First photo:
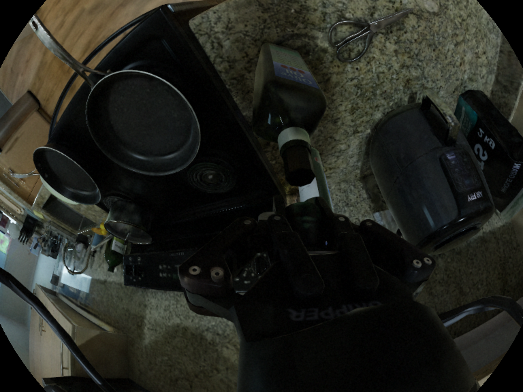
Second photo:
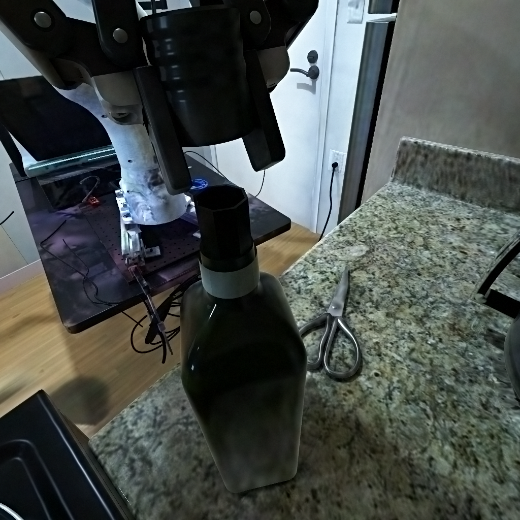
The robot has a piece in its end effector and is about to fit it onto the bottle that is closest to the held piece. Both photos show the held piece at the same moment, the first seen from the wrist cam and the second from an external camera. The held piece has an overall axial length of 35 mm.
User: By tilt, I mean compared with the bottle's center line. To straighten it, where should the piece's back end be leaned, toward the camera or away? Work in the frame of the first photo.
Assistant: It should be leaned away from the camera.

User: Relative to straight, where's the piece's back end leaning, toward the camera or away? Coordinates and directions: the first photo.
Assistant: It's leaning toward the camera.

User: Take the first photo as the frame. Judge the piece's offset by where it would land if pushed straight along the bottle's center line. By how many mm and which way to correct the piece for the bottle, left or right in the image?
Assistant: 4 mm right

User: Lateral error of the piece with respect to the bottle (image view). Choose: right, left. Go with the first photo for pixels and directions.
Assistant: Left

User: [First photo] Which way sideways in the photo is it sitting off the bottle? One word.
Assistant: left

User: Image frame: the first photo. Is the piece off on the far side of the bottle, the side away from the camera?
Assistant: Yes

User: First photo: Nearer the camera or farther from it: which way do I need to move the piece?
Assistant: Nearer the camera.
